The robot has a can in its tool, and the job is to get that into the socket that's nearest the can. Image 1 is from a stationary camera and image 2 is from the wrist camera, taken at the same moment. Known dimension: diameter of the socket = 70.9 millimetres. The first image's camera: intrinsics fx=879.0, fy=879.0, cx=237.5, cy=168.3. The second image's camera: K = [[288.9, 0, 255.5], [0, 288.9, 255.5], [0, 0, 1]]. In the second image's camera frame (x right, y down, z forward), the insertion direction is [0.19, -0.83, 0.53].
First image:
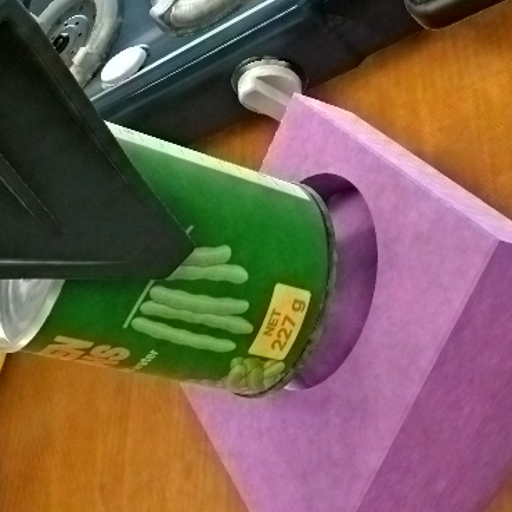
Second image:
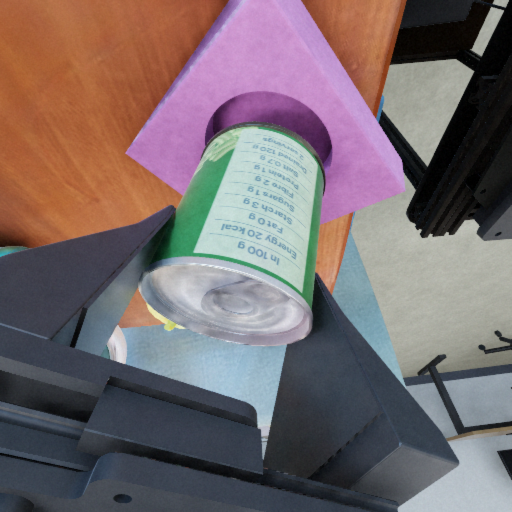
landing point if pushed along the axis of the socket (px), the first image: (304, 295)
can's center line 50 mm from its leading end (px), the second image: (241, 253)
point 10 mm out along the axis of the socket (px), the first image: (279, 273)
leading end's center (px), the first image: (269, 287)
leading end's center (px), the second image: (261, 181)
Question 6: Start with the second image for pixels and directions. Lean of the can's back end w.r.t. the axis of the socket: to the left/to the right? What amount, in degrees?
left, 0.7 degrees
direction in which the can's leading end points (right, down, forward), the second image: [0.20, -0.80, 0.56]
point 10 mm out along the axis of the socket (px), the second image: (263, 168)
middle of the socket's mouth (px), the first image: (304, 278)
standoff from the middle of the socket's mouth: 14 mm
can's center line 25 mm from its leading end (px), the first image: (201, 270)
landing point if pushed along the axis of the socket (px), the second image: (266, 164)
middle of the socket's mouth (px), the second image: (266, 156)
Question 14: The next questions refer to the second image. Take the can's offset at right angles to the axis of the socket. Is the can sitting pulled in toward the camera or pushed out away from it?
Pushed out away from the camera, 6 mm.
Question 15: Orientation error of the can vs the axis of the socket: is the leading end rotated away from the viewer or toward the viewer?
away
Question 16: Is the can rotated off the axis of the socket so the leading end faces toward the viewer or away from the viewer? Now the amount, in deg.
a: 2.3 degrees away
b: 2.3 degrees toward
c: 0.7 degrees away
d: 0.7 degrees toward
a
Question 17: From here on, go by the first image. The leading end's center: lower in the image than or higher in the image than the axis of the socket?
lower
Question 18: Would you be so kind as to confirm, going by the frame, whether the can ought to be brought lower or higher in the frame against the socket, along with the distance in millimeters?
Higher, 5 mm
